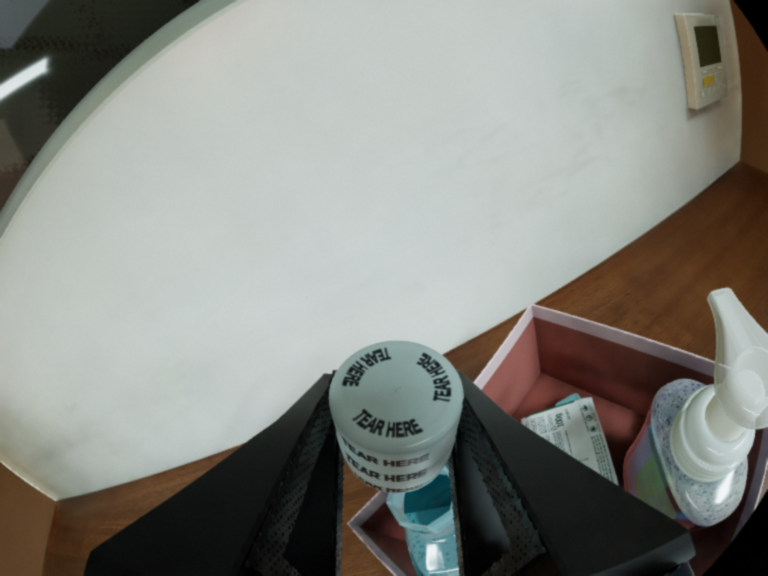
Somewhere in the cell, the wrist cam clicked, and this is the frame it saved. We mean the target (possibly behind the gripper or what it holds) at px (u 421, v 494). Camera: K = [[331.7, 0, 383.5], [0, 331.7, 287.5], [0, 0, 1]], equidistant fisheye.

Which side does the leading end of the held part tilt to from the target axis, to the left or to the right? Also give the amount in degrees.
21.9 deg left
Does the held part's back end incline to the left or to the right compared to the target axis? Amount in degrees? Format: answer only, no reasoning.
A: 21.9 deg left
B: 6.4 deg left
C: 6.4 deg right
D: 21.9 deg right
D
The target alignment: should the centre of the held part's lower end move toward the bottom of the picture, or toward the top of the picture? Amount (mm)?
10.3 mm down
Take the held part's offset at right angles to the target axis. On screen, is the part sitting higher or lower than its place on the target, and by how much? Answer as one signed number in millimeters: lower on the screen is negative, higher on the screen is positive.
+10.3 mm
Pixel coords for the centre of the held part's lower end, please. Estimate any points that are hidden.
(396, 445)
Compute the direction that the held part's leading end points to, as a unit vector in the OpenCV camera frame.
[0.04, 0.77, 0.63]
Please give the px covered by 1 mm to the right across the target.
2.8
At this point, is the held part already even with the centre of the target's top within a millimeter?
no
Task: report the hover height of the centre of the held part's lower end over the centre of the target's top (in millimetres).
22.7
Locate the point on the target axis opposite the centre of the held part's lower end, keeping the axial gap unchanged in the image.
(396, 476)
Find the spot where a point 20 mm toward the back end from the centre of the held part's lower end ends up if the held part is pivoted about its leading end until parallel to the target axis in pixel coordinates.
(367, 416)
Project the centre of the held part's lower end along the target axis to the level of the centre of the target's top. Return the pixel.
(421, 467)
